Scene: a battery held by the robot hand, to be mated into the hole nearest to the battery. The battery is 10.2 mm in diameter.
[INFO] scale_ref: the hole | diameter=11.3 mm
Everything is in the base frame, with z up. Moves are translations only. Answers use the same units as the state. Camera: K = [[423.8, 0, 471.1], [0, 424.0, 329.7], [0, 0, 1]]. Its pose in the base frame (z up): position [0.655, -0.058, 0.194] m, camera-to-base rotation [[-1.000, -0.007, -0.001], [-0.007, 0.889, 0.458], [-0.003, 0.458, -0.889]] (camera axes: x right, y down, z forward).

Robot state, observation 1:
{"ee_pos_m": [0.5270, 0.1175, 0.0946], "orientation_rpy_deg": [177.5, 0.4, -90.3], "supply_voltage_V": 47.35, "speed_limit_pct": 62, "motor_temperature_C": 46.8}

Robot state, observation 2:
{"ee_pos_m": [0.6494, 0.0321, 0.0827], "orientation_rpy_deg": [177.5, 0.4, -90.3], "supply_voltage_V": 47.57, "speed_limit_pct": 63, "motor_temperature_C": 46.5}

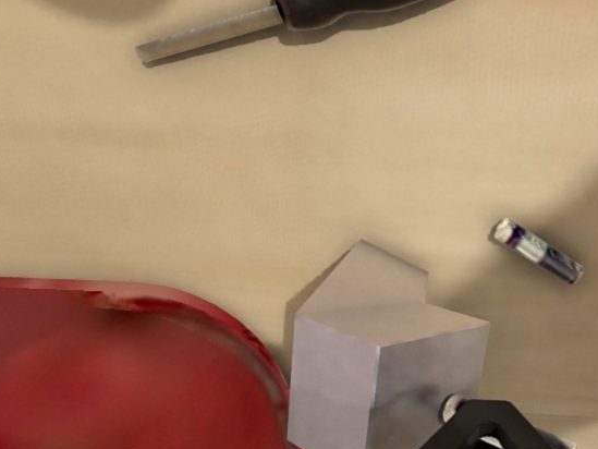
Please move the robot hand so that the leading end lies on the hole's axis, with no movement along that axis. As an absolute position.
[0.6496, 0.0328, 0.0830]
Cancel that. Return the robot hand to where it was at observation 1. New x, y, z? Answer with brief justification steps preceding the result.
Now at [0.6494, 0.0321, 0.0827]
Move by [-0.1224, 0.0854, 0.0119]
x: 0.6494 - 0.1224 = 0.5270
y: 0.0321 + 0.0854 = 0.1175
z: 0.0827 + 0.0119 = 0.0946
Answer: [0.5270, 0.1175, 0.0946]
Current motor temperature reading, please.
46.5 C
